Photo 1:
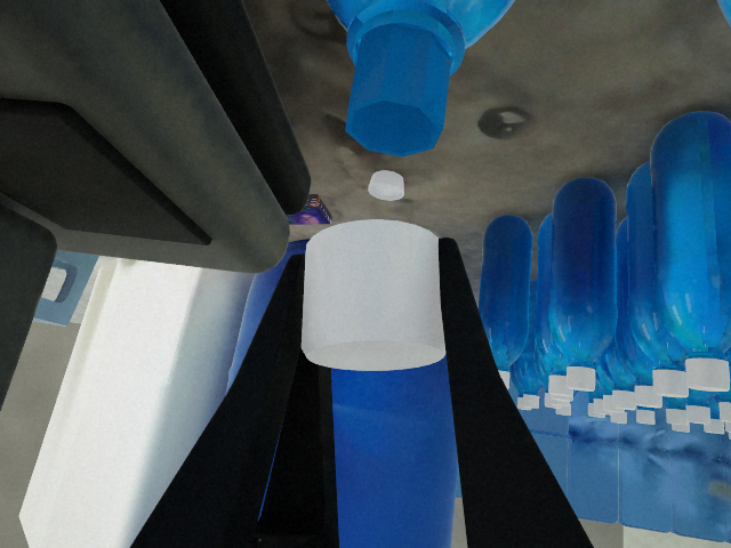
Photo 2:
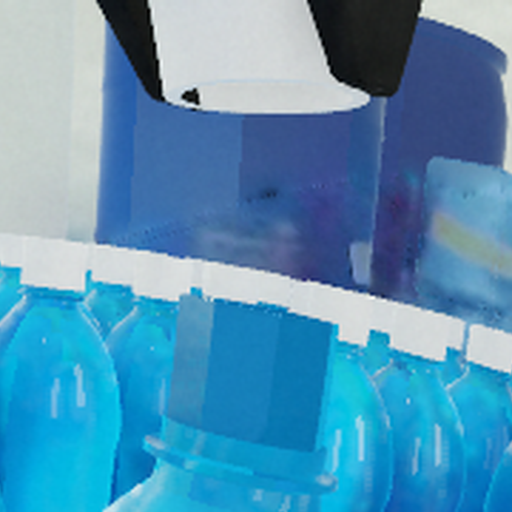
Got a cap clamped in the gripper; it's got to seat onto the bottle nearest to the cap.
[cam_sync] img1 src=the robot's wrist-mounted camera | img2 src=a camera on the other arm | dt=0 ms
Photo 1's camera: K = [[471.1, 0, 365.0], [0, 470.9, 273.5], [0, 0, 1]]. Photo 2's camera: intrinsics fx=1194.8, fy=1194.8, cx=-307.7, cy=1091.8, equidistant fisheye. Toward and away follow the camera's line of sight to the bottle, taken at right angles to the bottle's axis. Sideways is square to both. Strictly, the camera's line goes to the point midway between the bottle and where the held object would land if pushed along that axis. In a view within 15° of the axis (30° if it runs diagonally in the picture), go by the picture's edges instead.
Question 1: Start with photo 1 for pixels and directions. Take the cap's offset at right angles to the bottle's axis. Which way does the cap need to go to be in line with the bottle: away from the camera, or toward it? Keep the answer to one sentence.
It needs to go away from the camera.

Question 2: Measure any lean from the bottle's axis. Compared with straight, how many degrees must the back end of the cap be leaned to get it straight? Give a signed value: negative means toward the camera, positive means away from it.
+6°

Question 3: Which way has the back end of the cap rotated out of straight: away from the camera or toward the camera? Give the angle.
Toward the camera, 6°

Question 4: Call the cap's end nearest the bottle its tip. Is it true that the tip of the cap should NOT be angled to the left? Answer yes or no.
yes
